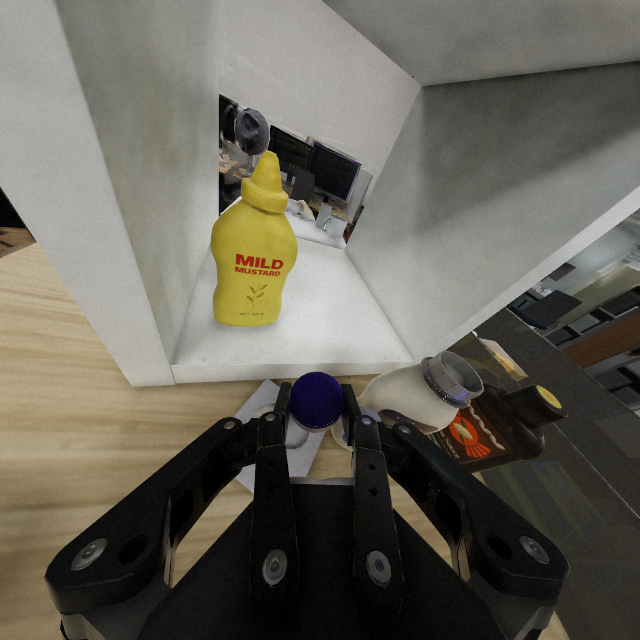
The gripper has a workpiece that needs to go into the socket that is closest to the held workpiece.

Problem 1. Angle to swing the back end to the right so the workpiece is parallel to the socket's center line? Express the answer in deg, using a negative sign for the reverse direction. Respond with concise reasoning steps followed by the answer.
Leading end at [315, 403]
10 mm back along its center line: [316, 398]
If it were straight, that would be at [320, 397]
The difference has a component of 3.6 px to the left
At about 1.3 px/mm, that's 3.6 / 1.3 = 2.8 mm
Its back end leans asin(2.8 / 10) = 16° that way, so its leading end points to the right
=> 16

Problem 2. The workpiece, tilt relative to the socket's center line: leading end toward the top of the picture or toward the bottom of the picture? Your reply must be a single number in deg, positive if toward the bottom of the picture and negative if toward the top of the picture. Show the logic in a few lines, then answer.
Leading end at [315, 403]
10 mm back along its center line: [316, 398]
If it were straight, that would be at [320, 397]
The difference has a component of 1.4 px toward the bottom of the picture
At about 1.36 px/mm, that's 1.4 / 1.36 = 1.0 mm
Its back end leans asin(1.0 / 10) = 6° that way, so its leading end points toward the top of the picture
=> -6

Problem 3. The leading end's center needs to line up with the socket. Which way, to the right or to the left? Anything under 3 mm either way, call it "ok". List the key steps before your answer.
Leading end at [315, 403], socket at [291, 426]
Gap along the axis ≈ 84.3 mm
Pushed straight in, it lands at [289, 434]
Its miss has a component of 2.0 px to the left
Scale that way ≈ 0.91 px/mm
Offset = 2.0 / 0.91 = 2.2 mm
=> ok

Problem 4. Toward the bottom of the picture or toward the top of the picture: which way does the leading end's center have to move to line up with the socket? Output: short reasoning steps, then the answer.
Leading end at [315, 403], socket at [291, 426]
Gap along the axis ≈ 84.3 mm
Pushed straight in, it lands at [289, 434]
Its miss has a component of 7.6 px toward the bottom of the picture
Scale that way ≈ 1.04 px/mm
Offset = 7.6 / 1.04 = 7.3 mm
=> Up

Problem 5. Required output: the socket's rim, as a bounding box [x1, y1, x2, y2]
[272, 407, 309, 449]

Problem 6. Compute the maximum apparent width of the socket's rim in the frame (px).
42 px

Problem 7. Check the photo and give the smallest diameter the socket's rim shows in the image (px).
37 px

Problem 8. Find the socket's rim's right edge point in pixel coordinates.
[309, 429]

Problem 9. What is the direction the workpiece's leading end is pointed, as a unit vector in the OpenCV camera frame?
[-0.07, 0.65, 0.76]
